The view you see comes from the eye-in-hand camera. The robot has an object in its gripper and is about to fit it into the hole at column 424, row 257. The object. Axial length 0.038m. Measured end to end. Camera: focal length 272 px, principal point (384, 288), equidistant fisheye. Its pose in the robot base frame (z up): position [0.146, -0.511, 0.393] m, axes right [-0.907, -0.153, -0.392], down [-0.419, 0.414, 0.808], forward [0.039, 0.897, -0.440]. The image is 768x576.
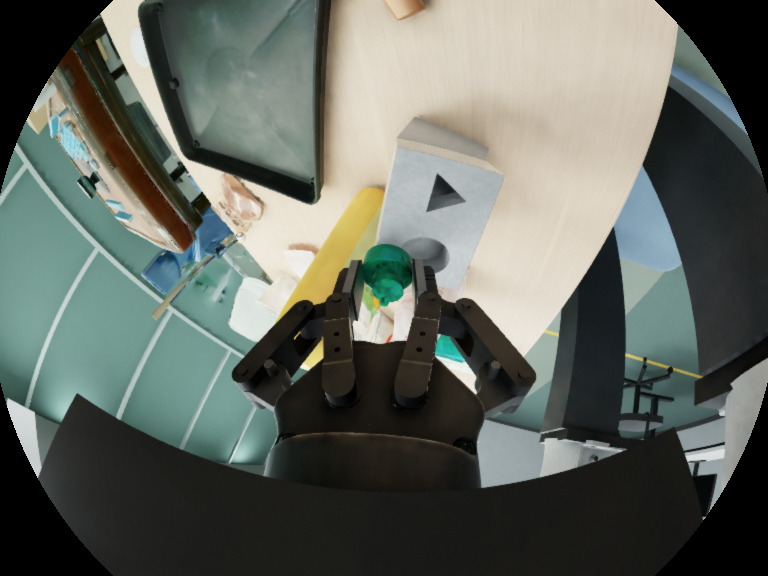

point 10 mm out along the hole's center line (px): (425, 264)
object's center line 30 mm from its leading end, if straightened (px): (387, 288)
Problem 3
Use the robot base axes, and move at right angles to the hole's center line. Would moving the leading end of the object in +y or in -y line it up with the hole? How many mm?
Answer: -y, 4.1 mm
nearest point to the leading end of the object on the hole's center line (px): (425, 263)
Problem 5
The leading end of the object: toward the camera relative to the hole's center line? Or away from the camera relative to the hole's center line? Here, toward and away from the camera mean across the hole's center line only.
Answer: toward
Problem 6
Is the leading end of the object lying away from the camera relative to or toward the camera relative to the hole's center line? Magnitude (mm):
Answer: toward, 3.5 mm
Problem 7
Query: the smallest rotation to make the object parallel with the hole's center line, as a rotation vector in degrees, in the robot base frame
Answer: [-4, -1, -1]
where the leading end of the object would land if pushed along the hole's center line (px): (388, 255)
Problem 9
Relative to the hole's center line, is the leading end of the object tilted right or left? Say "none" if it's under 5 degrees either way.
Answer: none
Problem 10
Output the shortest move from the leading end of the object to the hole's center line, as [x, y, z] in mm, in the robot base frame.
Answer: [-25.0, -4.1, -9.8]
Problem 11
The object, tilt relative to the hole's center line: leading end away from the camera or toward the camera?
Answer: away
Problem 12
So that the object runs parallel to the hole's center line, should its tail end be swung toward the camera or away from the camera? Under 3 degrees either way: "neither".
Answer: away
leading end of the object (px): (388, 262)
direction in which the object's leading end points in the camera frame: [0.02, -0.57, 0.82]
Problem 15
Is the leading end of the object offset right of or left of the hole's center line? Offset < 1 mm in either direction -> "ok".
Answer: left
